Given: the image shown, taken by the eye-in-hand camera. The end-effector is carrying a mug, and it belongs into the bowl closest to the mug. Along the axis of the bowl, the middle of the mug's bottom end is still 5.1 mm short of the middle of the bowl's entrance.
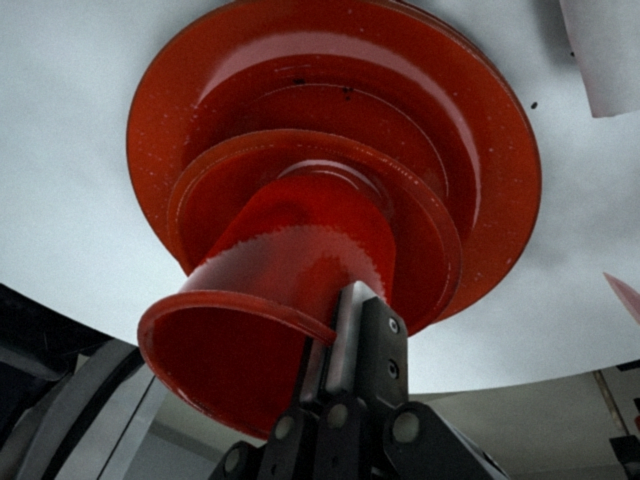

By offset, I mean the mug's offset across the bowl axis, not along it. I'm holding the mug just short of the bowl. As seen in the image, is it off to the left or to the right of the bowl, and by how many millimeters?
To the right, 2.3 mm
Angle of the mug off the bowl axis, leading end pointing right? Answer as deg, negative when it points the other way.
4
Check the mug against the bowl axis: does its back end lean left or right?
left
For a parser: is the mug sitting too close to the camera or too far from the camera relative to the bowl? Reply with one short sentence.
It is too close to the camera.
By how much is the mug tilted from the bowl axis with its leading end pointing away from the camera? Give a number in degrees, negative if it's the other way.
1
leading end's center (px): (317, 242)
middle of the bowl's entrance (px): (305, 267)
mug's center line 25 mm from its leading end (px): (303, 276)
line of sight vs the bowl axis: 48°
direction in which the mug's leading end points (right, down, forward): [0.25, -0.62, 0.74]
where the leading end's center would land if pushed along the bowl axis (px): (319, 235)
